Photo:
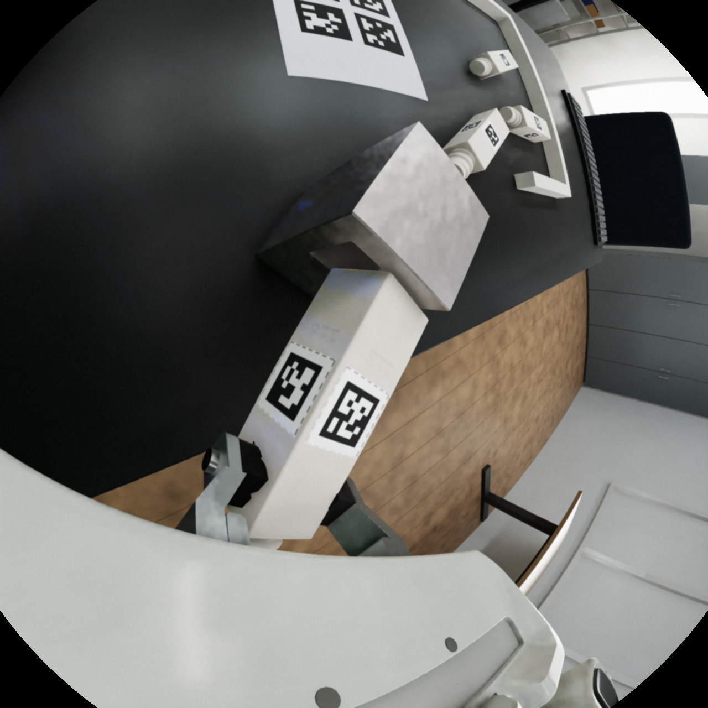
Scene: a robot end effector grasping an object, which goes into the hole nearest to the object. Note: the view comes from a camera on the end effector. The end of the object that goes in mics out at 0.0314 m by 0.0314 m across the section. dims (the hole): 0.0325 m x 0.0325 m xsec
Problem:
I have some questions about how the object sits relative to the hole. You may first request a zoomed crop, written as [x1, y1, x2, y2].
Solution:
[190, 130, 580, 520]
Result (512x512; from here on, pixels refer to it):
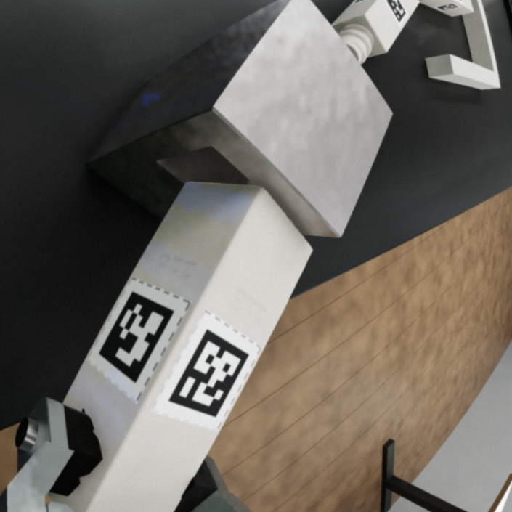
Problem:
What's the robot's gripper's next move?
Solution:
Roll the object 11° anticlockwise, as seen from its tail end. Move the object 11.7 mm to the left and 2.3 mm toward the viewer. Then slide it straight in.
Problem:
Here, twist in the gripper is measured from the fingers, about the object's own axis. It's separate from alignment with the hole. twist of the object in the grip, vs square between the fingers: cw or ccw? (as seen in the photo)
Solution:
cw
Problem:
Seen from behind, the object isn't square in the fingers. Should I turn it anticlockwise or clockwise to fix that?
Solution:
anticlockwise
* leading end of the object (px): (250, 213)
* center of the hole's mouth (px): (220, 187)
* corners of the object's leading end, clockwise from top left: (185, 180), (263, 184), (314, 249), (240, 233)
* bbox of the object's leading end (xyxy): [185, 180, 314, 249]
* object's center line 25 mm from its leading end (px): (211, 285)
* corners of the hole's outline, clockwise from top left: (155, 161), (211, 145), (291, 219), (225, 217)
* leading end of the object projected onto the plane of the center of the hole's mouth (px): (252, 209)
